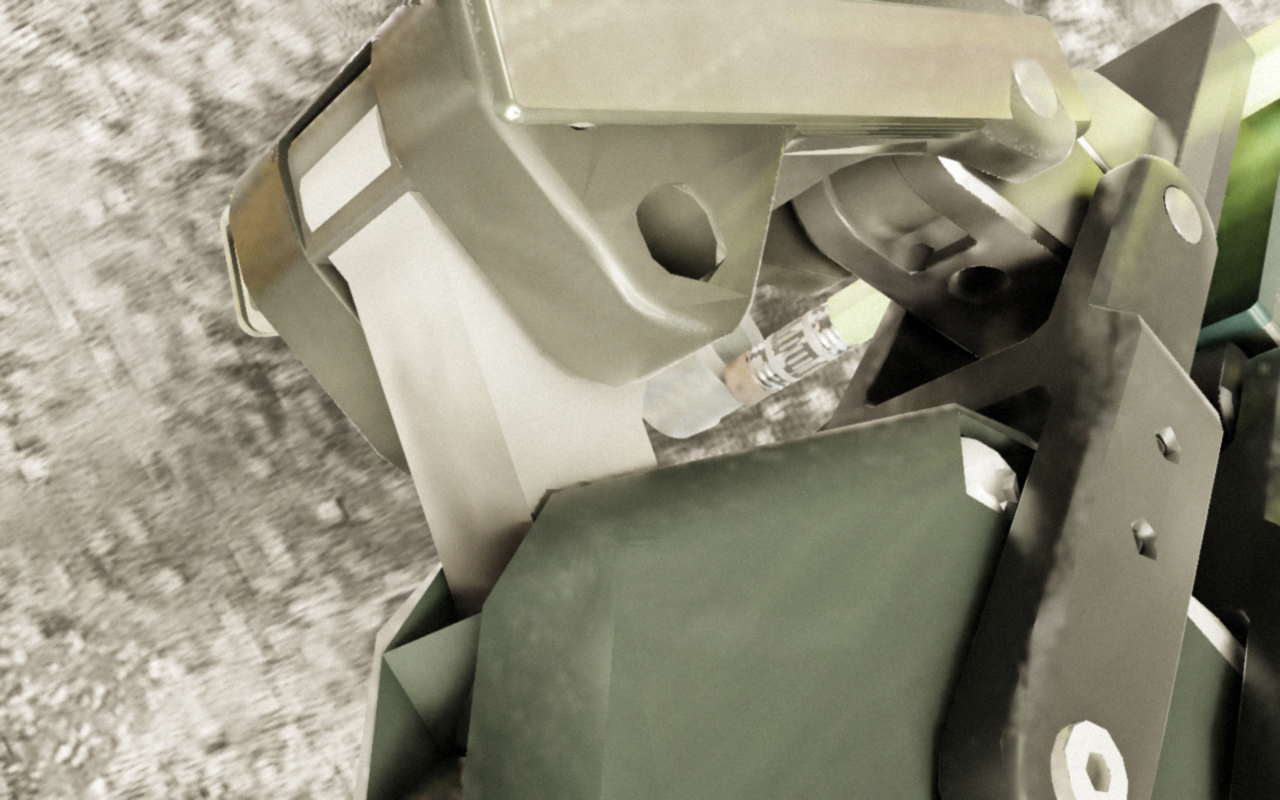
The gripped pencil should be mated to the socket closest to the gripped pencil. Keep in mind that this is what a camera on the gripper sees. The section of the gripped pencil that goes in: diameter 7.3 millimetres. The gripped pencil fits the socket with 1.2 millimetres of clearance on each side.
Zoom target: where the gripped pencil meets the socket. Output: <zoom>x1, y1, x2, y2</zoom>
<zoom>670, 280, 890, 500</zoom>
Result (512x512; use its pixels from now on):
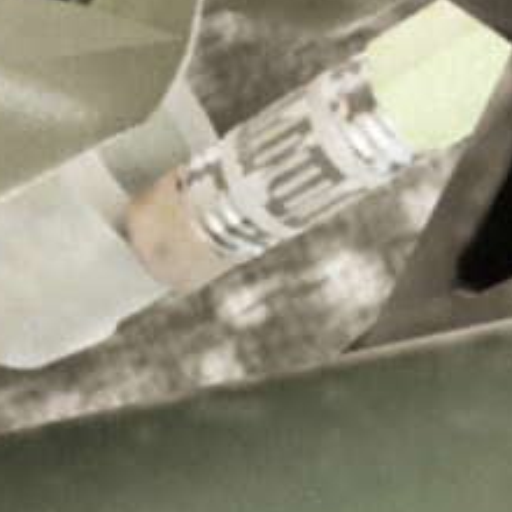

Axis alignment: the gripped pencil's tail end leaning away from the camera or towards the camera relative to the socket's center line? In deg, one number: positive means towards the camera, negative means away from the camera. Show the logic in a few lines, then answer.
Leading end at (159, 245)
20 mm back along its center line: (415, 91)
If it were straight, that would be at (412, 91)
The difference has a component of 2.5 px away from the camera
At about 8.2 px/mm, that's 2.5 / 8.2 = 0.3 mm
Its tail end leans asin(0.3 / 20) = 1° that way, so its leading end points towards the camera
Final answer: -1

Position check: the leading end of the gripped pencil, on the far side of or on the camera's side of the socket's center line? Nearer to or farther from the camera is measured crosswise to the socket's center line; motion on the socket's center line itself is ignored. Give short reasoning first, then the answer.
Leading end at (159, 245), socket at (141, 144)
Gap along the axis ≈ 0.5 mm
Pushed straight in, it lands at (154, 248)
Its miss has a component of 44.1 px towards the camera
Scale that way ≈ 8.76 px/mm
Offset = 44.1 / 8.76 = 5.0 mm
Final answer: Camera's side

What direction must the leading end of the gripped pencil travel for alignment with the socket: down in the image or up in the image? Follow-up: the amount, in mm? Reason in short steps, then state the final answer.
Leading end at (159, 245), socket at (141, 144)
Gap along the axis ≈ 0.5 mm
Pushed straight in, it lands at (154, 248)
Its miss has a component of 95.1 px down in the image
Scale that way ≈ 16.27 px/mm
Offset = 95.1 / 16.27 = 5.8 mm
Final answer: 5.8 mm up

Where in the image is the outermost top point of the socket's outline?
(100, 78)

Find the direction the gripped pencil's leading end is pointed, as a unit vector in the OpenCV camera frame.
[-0.69, 0.43, 0.58]

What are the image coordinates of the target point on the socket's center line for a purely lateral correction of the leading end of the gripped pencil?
(146, 141)
